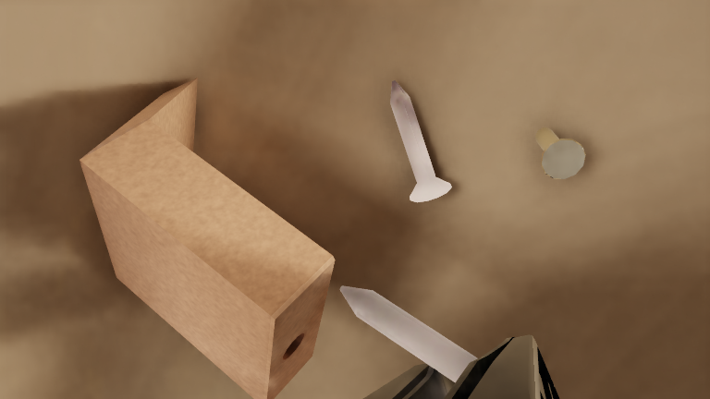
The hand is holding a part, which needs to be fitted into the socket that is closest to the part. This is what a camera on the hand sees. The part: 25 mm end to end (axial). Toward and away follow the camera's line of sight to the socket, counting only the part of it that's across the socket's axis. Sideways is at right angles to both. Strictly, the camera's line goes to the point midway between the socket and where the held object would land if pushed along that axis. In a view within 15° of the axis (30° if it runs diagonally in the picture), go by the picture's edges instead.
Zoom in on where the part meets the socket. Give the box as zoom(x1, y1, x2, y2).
zoom(210, 70, 530, 390)
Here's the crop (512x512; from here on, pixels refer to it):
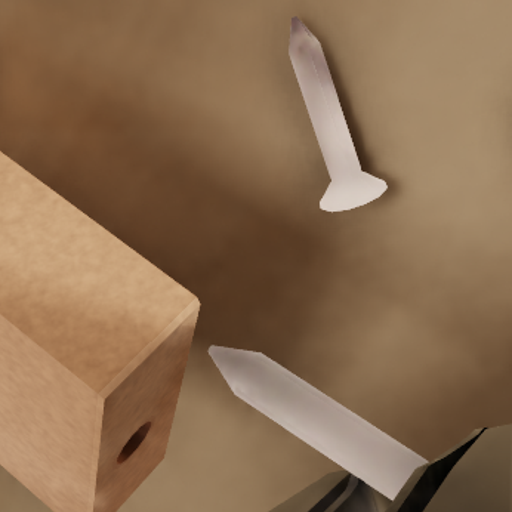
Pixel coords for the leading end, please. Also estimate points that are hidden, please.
(210, 348)
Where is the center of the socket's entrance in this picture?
(134, 442)
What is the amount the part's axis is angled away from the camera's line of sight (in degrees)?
73.7
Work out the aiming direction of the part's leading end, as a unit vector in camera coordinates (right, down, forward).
[-0.81, -0.48, 0.34]
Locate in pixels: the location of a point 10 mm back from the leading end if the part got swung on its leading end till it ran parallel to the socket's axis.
(301, 417)
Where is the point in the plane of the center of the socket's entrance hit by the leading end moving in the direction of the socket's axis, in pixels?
(190, 333)
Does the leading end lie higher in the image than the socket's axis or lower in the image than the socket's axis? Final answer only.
higher
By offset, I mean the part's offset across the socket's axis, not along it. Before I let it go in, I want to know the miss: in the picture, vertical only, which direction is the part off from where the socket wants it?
Up
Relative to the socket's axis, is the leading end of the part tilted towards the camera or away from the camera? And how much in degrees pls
3.8 deg away
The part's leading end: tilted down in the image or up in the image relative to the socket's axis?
down
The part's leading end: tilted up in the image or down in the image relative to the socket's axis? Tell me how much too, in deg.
3.3 deg down
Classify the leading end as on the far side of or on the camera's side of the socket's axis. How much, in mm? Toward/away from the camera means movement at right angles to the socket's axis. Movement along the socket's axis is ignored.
9 mm to the camera's side
